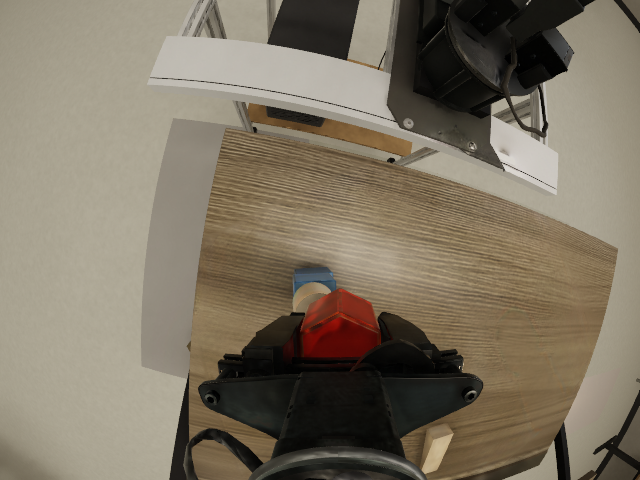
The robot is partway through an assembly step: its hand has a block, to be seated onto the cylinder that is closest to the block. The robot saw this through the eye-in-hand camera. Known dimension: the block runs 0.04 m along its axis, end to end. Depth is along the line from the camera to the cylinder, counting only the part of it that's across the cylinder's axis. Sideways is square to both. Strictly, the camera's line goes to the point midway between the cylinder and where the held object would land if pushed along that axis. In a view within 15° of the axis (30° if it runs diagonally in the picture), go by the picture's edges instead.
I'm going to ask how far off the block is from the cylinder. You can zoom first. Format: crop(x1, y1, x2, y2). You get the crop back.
crop(260, 240, 420, 400)
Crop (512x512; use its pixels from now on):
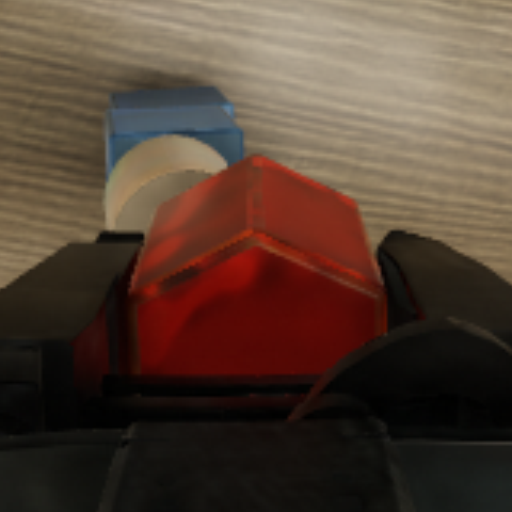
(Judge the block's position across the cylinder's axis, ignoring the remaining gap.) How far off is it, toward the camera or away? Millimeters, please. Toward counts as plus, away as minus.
-6 mm
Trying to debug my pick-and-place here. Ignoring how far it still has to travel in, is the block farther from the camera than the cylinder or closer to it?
Farther
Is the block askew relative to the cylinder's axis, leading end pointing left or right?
Right
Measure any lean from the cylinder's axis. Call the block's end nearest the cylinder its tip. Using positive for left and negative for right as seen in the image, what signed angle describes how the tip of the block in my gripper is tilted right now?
-11°
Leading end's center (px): [255, 255]
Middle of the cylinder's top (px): [188, 243]
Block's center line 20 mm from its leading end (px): [256, 301]
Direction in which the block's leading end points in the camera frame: [0.06, -0.12, 0.99]
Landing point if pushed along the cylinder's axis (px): [251, 248]
